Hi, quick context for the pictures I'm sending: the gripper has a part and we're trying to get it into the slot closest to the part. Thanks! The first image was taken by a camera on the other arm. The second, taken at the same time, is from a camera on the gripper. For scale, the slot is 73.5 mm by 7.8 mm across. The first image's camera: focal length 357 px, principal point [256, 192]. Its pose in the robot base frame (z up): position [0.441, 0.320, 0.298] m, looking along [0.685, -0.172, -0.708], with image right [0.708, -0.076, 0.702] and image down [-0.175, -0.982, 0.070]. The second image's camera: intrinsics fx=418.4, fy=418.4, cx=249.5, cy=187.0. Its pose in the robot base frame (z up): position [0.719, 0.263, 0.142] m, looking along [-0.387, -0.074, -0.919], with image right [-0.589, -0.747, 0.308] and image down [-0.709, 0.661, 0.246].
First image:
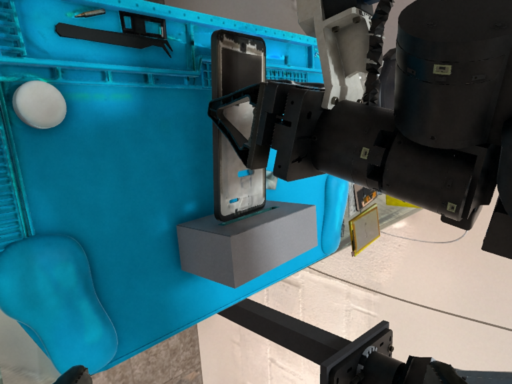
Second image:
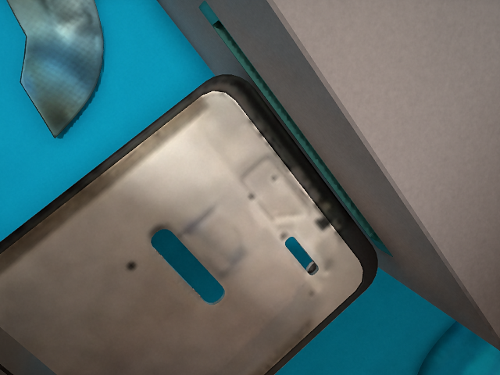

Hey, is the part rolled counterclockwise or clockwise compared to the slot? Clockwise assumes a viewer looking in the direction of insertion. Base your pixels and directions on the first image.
Counterclockwise
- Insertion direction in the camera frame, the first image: [0.08, 0.98, 0.17]
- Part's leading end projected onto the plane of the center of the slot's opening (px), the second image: [317, 167]
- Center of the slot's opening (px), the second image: [305, 144]
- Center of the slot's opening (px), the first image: [251, 215]
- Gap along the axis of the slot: 1.6 mm
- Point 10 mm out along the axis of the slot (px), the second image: [276, 170]
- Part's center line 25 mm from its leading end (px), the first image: [241, 190]
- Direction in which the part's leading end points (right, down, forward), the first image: [0.01, 0.98, 0.19]
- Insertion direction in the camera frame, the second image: [0.75, -0.66, 0.07]
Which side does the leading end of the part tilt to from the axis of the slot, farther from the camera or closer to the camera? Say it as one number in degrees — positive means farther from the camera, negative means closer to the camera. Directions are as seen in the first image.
1
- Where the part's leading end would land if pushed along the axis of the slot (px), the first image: [242, 216]
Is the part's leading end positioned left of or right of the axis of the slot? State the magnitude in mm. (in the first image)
9.0 mm left
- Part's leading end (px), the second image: [313, 171]
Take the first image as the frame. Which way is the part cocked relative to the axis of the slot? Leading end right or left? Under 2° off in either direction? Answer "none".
Left
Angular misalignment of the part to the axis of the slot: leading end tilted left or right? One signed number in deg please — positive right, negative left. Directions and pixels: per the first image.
-4
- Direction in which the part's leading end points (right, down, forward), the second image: [0.75, -0.65, 0.14]
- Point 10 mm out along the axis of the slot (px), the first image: [250, 205]
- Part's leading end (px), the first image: [242, 215]
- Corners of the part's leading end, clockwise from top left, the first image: [217, 221], [258, 208], [263, 209], [222, 223]
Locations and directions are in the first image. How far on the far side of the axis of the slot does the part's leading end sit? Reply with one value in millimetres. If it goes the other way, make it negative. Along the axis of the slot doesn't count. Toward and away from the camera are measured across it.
-3.5
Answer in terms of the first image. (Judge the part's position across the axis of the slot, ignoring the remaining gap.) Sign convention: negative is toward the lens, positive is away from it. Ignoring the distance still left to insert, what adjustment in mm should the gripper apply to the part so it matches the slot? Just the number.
3.5
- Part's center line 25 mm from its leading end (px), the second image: [244, 231]
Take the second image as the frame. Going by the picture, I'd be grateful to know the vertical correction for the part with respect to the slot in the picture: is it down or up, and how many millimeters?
Up, 6.6 mm
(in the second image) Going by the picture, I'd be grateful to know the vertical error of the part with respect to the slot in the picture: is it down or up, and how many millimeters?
Down, 6.6 mm
